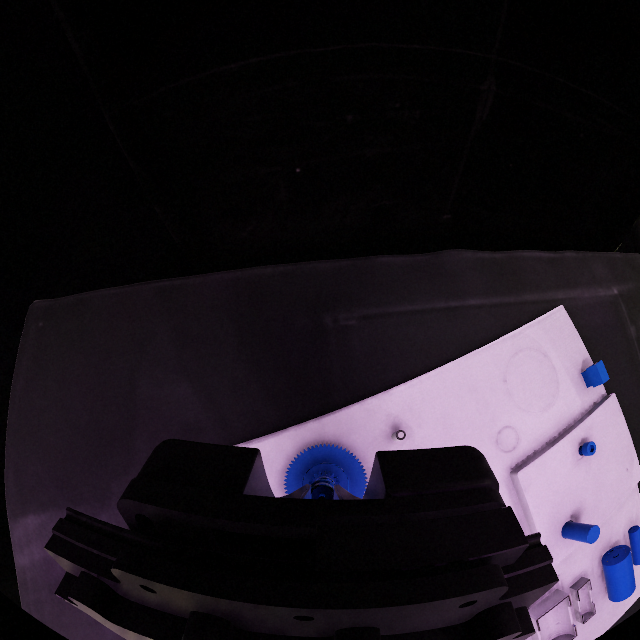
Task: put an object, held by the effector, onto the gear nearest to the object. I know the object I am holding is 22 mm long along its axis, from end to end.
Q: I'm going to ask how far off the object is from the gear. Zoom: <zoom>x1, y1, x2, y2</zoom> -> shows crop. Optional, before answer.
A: <zoom>280, 430, 380, 530</zoom>
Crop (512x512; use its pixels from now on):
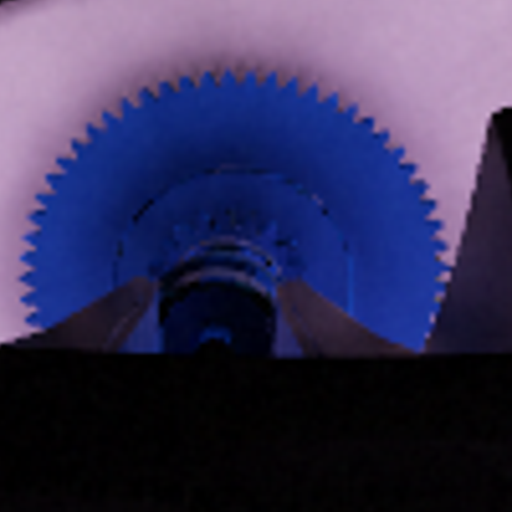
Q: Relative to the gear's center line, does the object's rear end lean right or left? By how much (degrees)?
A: right, 1 degree
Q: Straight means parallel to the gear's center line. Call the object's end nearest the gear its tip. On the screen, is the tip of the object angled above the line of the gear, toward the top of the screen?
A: Yes
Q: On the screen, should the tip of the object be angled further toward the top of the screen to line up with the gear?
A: No
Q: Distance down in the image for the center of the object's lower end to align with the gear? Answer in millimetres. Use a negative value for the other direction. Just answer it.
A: 2
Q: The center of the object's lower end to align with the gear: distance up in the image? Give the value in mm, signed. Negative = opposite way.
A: -2
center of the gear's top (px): (224, 301)
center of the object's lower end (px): (218, 314)
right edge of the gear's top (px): (286, 300)
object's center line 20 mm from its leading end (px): (214, 352)
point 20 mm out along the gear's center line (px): (220, 319)
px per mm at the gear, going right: 8.0
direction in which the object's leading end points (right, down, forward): [0.03, 0.34, 0.94]
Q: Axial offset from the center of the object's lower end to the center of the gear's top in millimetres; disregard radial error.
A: Can't tell exactly when looking along the axis: probably 15 to 37 mm. A side view would settle it.
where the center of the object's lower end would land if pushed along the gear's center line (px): (226, 285)
